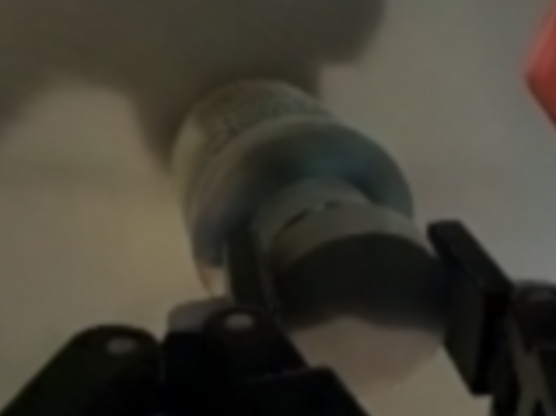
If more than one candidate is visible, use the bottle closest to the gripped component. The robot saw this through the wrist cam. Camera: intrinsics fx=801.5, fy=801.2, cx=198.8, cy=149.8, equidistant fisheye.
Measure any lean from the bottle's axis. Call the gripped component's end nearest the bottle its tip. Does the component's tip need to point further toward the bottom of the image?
Yes
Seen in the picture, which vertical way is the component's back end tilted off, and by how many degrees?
Down, 7°
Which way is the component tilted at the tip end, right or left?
Right
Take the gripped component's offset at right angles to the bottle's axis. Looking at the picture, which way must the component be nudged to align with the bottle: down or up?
Up
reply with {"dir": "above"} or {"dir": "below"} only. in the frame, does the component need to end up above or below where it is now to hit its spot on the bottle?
{"dir": "above"}
